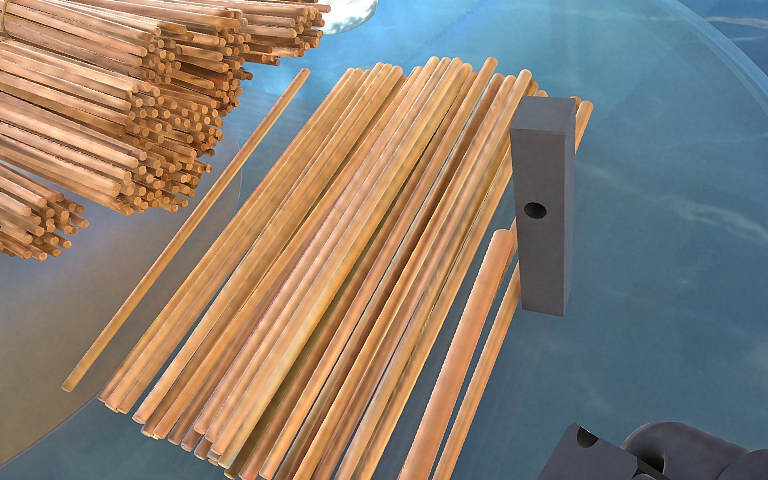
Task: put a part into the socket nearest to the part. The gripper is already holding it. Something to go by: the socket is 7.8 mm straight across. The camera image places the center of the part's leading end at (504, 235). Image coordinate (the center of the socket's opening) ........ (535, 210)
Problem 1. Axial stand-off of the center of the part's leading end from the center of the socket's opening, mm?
13.4 mm
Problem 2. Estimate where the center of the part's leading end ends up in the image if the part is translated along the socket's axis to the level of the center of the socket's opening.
(514, 208)
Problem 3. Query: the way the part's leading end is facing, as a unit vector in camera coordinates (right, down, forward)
[0.38, -0.71, 0.59]
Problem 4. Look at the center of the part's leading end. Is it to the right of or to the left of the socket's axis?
left
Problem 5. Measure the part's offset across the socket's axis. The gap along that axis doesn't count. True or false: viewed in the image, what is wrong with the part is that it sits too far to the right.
False
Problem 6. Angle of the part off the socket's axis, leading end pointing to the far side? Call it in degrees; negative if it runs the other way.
0.3
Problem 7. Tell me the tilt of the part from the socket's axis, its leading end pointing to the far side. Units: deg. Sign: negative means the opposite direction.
0.3
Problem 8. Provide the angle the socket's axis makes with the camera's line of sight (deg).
45.9°
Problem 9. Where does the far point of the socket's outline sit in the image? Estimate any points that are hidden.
(532, 218)
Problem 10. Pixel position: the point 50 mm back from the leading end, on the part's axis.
(458, 358)
